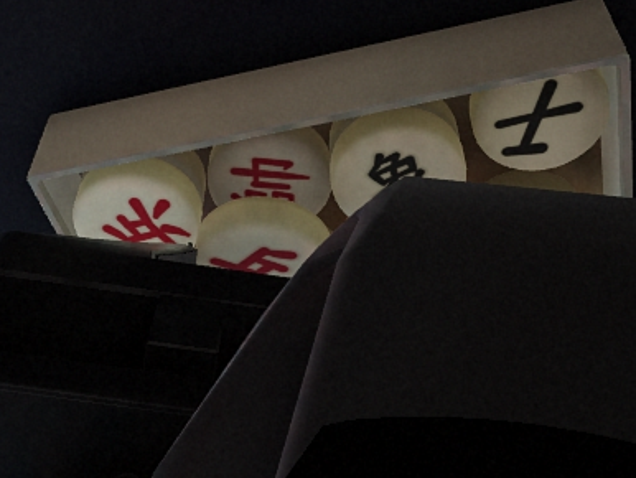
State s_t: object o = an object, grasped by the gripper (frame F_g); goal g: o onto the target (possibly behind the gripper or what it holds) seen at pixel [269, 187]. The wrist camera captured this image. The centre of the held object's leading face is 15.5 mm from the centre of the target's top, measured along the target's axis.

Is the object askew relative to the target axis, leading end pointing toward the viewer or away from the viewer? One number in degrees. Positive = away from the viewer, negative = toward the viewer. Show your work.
If it were straight, the object would be seen about 42° from end-on
It's seen about 51° from end-on
Its back end leans 51 - 42 = 9° away from the viewer, so its leading end points toward the viewer
=> -9
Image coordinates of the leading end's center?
(264, 236)
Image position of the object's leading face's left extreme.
(198, 231)
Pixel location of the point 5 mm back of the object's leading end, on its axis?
(263, 256)
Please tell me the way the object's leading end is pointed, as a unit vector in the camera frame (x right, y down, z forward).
[0.07, -0.78, 0.63]
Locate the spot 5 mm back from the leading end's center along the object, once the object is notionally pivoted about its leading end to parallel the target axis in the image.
(263, 253)
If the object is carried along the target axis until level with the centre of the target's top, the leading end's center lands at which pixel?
(267, 187)
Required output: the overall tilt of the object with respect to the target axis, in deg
9°
